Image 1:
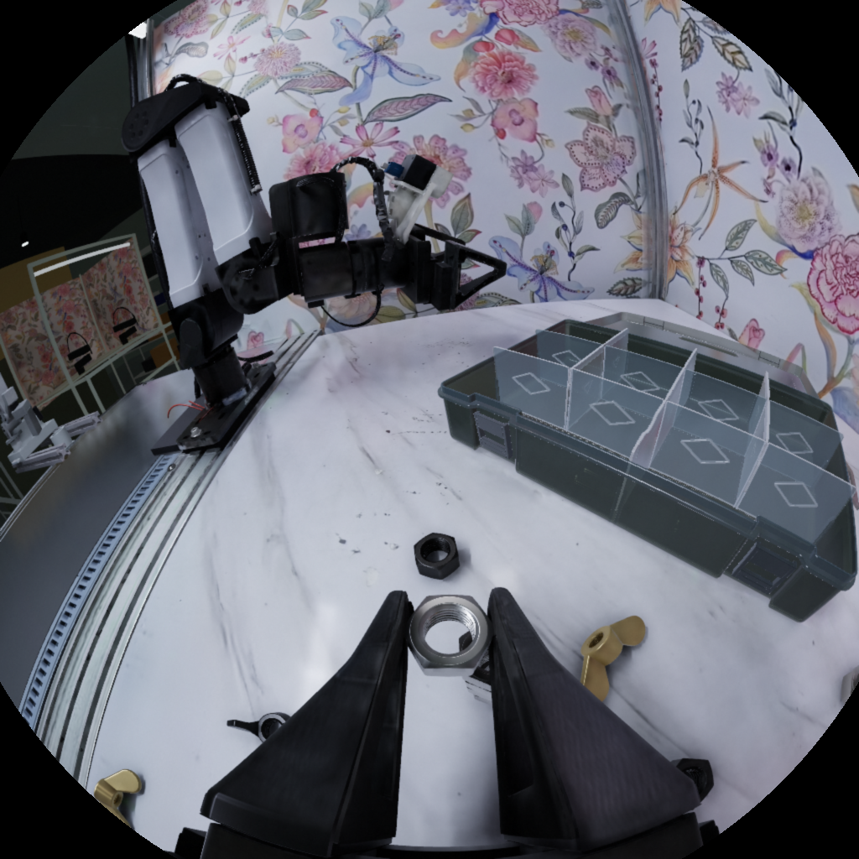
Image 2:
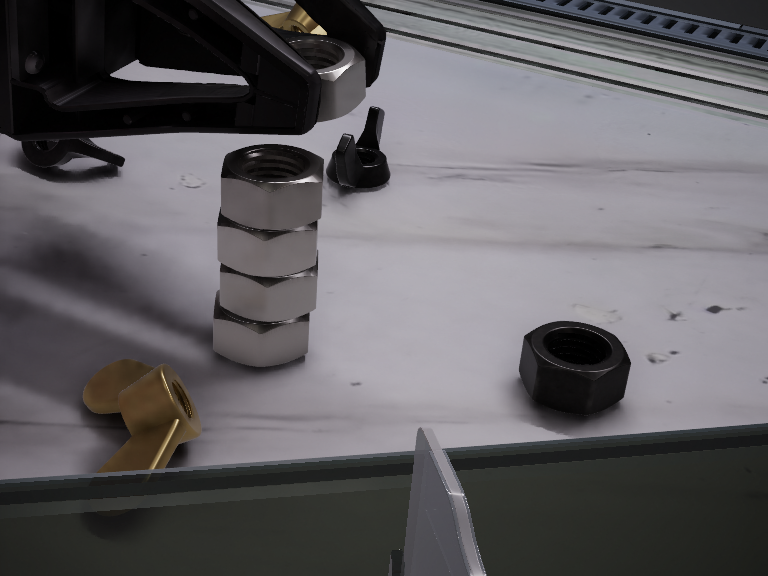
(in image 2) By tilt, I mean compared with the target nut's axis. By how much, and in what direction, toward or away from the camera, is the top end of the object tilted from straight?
5° toward the camera

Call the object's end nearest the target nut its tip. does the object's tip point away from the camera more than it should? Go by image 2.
yes

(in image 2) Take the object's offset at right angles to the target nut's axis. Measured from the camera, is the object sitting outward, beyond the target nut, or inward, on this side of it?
Outward

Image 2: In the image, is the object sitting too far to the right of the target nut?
Yes

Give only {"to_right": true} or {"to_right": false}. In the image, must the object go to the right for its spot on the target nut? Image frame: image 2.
{"to_right": false}

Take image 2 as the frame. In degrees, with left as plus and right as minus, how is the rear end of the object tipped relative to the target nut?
+5°

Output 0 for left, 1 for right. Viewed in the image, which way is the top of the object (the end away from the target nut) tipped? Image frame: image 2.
0

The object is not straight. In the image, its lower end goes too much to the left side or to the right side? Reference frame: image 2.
right
